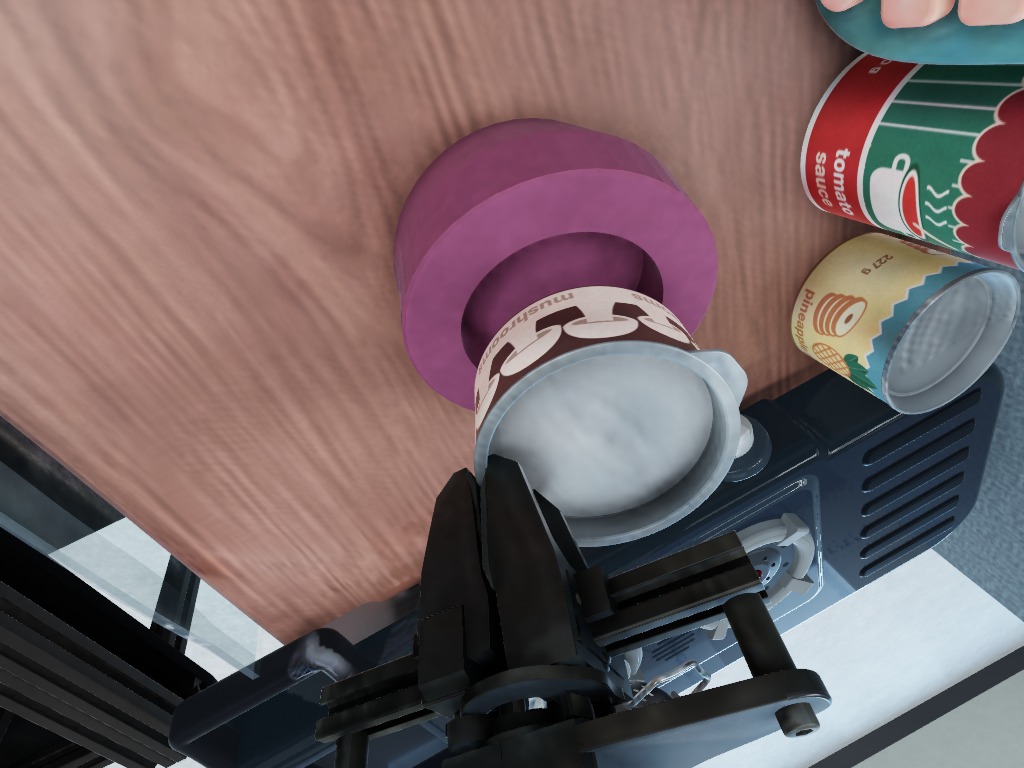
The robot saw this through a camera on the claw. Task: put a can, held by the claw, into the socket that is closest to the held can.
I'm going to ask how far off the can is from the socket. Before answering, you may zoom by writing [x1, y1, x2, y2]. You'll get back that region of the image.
[360, 130, 770, 540]
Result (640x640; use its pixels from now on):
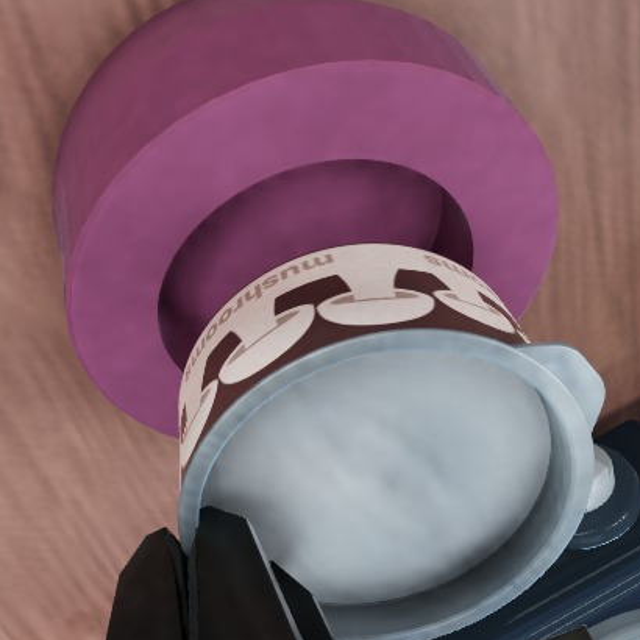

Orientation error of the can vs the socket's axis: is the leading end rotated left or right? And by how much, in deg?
Right, 1°

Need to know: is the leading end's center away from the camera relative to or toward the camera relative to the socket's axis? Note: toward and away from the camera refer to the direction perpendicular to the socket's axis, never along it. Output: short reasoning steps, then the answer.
Leading end at (350, 400), socket at (317, 299)
Gap along the axis ≈ 27.0 mm
Pushed straight in, it lands at (315, 305)
Its miss has a component of 4.5 px away from the camera
Scale that way ≈ 3.3 px/mm
Offset = 4.5 / 3.3 = 1.4 mm
Final answer: Away

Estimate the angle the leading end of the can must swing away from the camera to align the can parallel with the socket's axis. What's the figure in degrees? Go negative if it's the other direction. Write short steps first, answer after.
If it were straight, the can would be seen about 53° from end-on
It's seen about 36° from end-on
Its back end leans 53 - 36 = 17° toward the camera, so its leading end points away from the camera
Final answer: -17
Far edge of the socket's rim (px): (351, 391)
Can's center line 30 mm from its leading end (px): (386, 505)
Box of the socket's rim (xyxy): [157, 158, 472, 405]
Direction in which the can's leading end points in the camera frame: [-0.08, -0.56, 0.83]
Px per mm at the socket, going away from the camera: 3.3
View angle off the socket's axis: 46°
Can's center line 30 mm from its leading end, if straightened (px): (399, 534)
